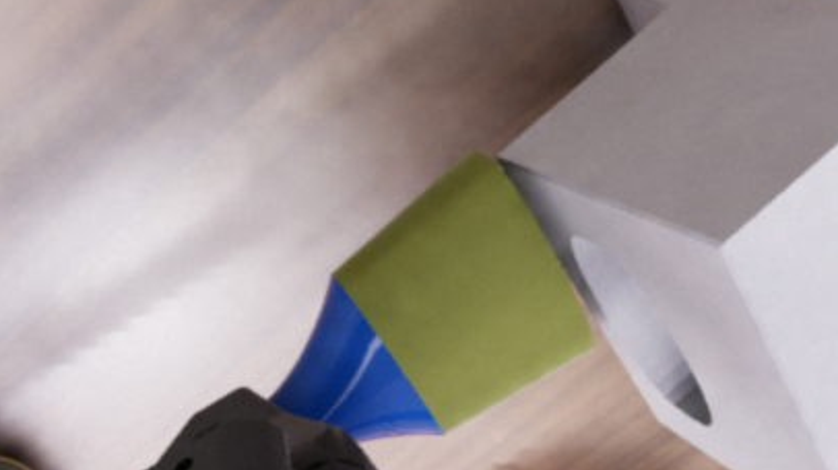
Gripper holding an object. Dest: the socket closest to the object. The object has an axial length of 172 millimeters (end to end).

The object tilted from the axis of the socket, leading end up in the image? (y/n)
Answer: No
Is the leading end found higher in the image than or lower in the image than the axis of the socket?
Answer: Higher
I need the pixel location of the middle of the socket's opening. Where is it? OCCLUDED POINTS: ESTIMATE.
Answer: [643, 335]
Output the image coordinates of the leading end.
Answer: [534, 254]
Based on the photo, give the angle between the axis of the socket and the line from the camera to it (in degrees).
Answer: 75 degrees
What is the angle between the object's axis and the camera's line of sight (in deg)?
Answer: 77 degrees
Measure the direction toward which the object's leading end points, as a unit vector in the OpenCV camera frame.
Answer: [0.81, -0.59, 0.01]
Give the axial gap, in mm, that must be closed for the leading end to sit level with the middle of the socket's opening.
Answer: 4.5 mm
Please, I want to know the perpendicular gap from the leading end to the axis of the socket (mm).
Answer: 28.1 mm
